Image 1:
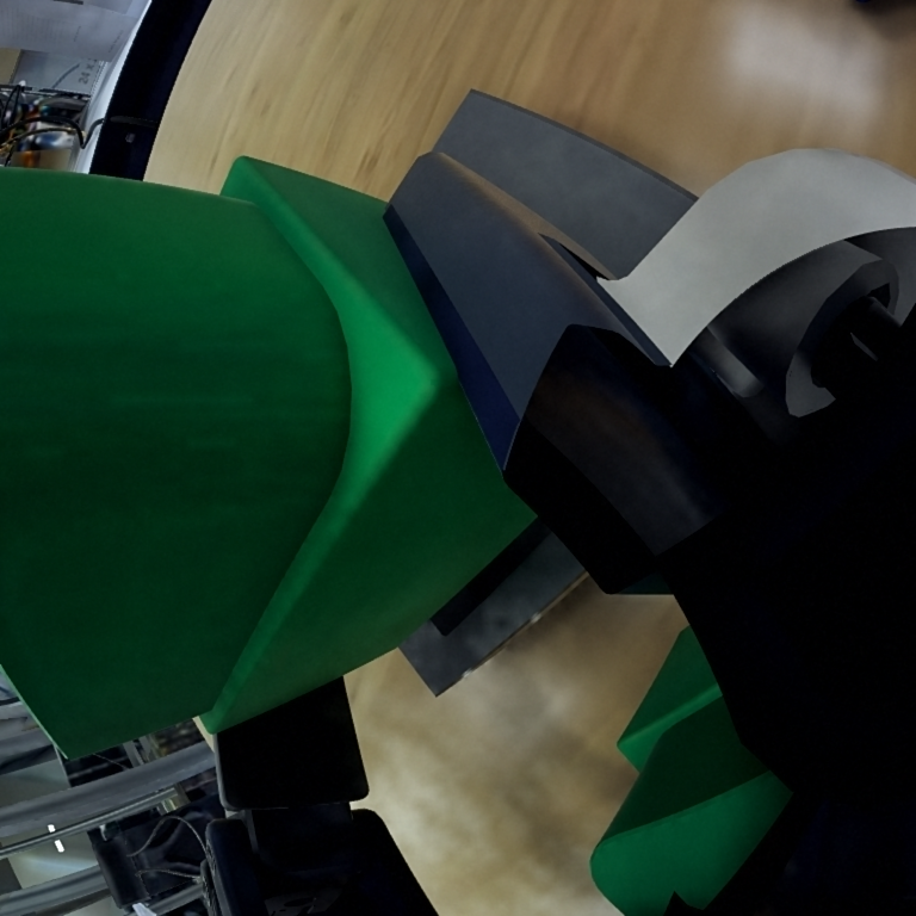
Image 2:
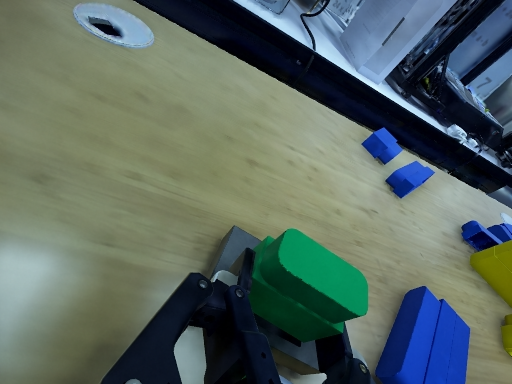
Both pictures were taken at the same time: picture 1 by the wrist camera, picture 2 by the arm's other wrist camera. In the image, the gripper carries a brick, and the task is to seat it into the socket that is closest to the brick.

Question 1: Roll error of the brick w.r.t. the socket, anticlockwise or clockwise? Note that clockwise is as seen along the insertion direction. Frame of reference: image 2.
clockwise

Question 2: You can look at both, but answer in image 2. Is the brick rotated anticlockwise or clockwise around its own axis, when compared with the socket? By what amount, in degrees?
clockwise, 3°

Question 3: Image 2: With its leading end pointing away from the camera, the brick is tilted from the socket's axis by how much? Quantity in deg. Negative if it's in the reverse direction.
0

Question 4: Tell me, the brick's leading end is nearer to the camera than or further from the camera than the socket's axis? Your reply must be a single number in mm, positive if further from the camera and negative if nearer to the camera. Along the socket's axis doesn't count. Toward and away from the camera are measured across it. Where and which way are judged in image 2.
-1.0

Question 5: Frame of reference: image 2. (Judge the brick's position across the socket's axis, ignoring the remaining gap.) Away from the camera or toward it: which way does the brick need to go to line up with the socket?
away
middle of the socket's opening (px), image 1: [481, 461]
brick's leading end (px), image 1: [432, 476]
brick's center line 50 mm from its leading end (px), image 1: [73, 543]
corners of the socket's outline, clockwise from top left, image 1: [523, 241], [691, 374], [444, 638], [352, 513]
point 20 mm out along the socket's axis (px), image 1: [394, 478]
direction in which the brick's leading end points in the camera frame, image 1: [0.61, -0.10, 0.79]
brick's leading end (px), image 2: [272, 298]
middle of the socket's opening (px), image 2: [267, 304]
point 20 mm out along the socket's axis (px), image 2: [282, 296]
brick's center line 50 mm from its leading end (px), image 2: [317, 275]
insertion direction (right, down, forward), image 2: [-0.46, 0.56, 0.69]
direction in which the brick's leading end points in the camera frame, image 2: [-0.46, 0.55, 0.69]
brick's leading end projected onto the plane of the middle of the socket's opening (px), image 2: [265, 302]
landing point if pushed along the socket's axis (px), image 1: [471, 468]
